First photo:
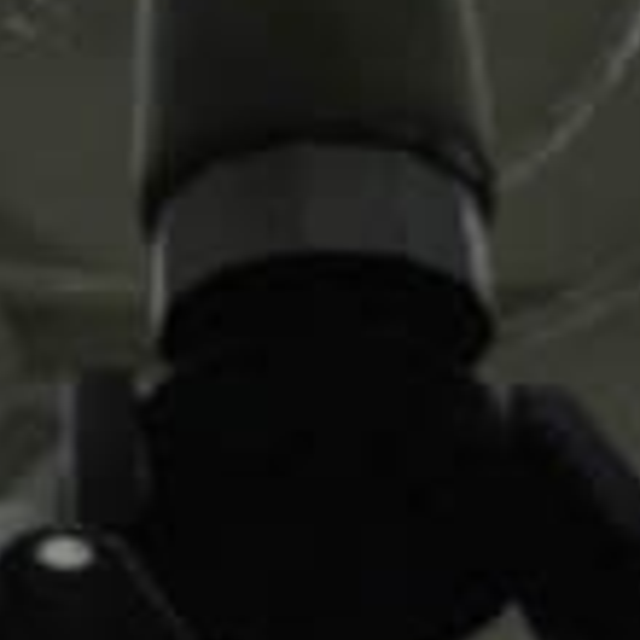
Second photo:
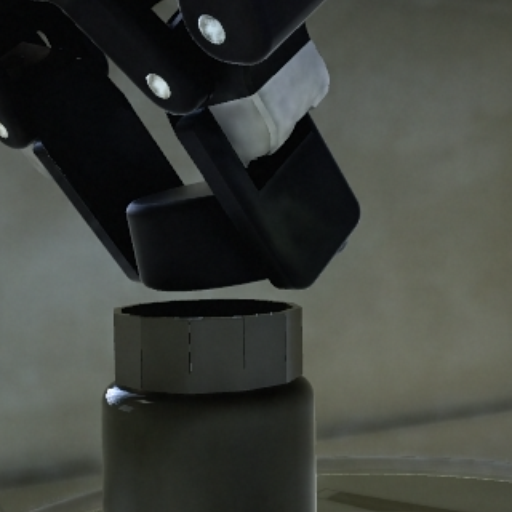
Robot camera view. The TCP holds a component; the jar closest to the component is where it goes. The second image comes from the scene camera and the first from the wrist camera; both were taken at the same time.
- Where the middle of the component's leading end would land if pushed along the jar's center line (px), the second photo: (246, 303)
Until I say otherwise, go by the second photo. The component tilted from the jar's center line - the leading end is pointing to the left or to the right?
Right
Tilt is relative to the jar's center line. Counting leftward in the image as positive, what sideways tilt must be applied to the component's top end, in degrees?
-10°
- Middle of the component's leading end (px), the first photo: (309, 446)
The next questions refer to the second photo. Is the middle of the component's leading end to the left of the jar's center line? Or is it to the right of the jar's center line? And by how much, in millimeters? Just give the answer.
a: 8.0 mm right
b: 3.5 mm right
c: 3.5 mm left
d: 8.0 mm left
a
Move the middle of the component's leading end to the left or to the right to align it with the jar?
Left
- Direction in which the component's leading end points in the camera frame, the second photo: [0.18, 0.97, 0.17]
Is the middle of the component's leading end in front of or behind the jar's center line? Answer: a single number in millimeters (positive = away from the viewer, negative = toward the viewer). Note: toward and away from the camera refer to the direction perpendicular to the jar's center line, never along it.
6.3
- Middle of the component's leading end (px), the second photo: (246, 265)
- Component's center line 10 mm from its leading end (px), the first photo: (319, 521)
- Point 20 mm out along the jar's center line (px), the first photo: (332, 511)
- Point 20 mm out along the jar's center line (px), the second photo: (204, 205)
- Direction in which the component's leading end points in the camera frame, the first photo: [0.01, -0.66, 0.75]
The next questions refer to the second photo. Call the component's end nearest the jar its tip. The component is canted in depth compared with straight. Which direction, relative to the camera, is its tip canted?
Away from the camera
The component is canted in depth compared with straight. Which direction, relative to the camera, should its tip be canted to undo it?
Toward the camera
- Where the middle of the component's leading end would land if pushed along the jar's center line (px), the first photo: (306, 383)
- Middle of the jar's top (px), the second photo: (206, 307)
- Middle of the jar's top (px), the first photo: (322, 339)
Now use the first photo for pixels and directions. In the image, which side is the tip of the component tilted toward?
Left
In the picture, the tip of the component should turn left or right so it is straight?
right
